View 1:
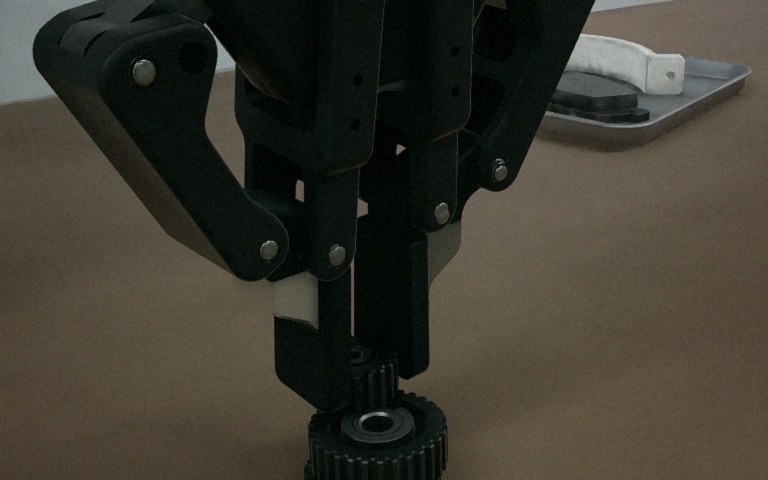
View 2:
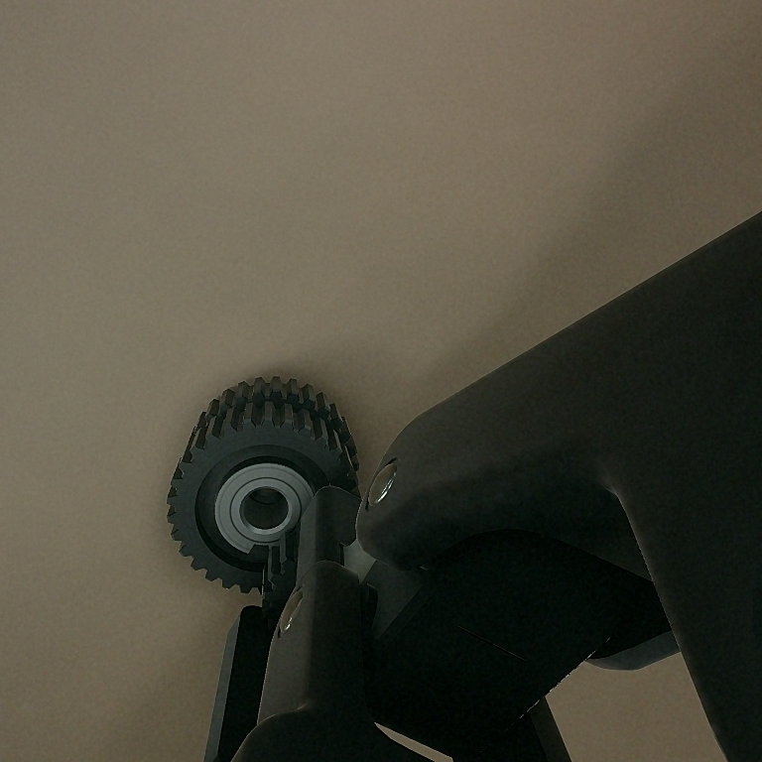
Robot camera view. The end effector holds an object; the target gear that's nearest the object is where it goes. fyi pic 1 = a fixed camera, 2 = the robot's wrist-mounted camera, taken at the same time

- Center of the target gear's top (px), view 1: [377, 421]
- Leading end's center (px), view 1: [353, 388]
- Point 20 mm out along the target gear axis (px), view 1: [373, 345]
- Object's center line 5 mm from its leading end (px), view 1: [352, 370]
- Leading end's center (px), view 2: [328, 572]
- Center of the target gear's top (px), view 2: [266, 510]
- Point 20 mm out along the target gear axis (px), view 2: [264, 570]
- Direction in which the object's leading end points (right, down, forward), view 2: [-0.14, -0.23, 0.96]
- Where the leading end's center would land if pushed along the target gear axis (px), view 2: [327, 571]
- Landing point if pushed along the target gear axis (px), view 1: [353, 390]

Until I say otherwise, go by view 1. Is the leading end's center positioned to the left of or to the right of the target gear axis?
Left

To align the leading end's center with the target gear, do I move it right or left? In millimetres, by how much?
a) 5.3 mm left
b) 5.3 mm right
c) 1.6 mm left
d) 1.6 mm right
b

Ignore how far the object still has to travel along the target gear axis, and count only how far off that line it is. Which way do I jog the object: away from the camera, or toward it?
toward

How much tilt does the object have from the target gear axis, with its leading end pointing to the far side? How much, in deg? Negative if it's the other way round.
0
